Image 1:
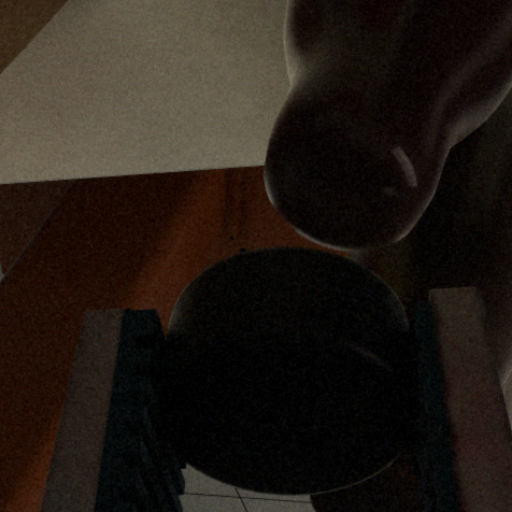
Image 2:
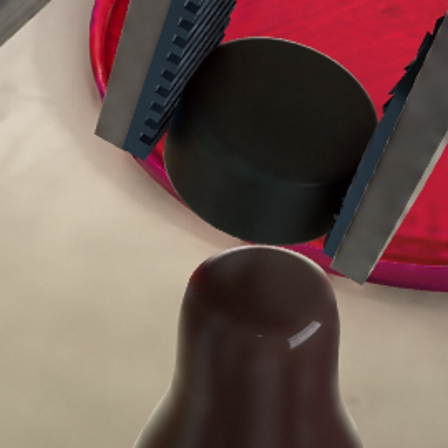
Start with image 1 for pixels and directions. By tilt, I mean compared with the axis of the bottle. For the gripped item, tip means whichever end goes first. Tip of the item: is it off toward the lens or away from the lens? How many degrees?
Away from the lens, 4°
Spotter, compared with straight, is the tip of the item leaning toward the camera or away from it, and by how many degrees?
Away from the camera, 4°
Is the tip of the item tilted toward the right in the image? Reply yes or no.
no
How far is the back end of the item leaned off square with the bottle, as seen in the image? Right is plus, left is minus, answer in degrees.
13°
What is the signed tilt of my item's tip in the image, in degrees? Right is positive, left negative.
-13°
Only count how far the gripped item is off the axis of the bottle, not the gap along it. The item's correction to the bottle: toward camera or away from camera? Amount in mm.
Toward camera, 2.7 mm.
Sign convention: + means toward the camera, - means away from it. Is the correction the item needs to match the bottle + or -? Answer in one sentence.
The correction is +.
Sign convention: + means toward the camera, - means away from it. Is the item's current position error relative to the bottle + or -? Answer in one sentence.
The error is -.
